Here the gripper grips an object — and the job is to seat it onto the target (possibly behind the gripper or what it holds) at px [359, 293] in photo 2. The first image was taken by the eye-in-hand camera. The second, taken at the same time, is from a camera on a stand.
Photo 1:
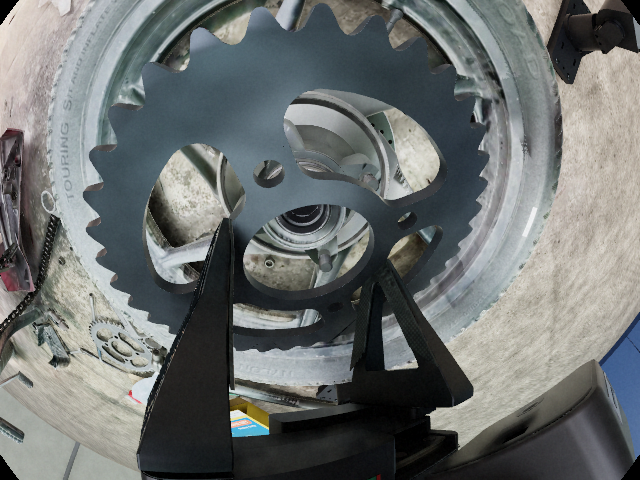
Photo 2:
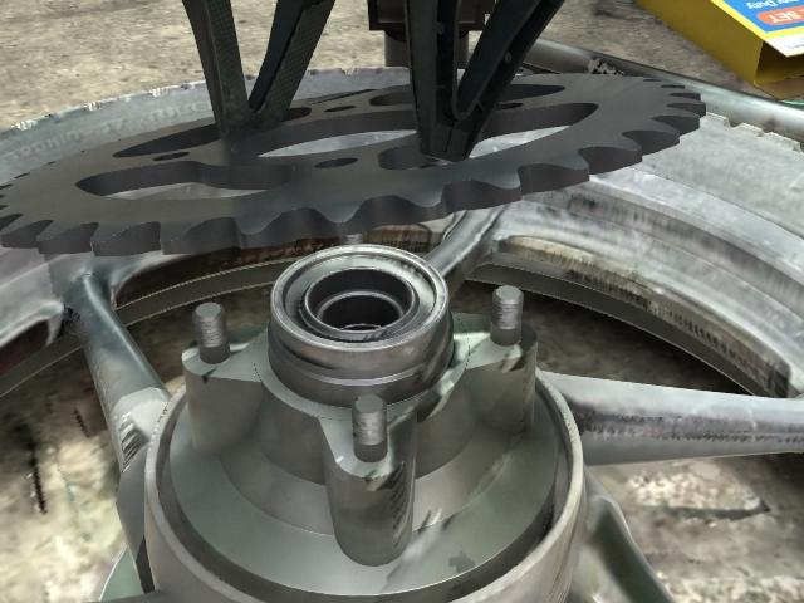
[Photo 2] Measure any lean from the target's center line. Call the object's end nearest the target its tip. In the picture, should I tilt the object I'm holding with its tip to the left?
Yes

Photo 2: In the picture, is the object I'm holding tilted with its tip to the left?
No

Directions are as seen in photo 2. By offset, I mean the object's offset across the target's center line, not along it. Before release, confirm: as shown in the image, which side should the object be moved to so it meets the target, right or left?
Right

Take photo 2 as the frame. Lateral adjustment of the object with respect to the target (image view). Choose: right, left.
Right

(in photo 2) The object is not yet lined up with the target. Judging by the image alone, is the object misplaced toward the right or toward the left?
Toward the left

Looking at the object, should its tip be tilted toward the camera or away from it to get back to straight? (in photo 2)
away
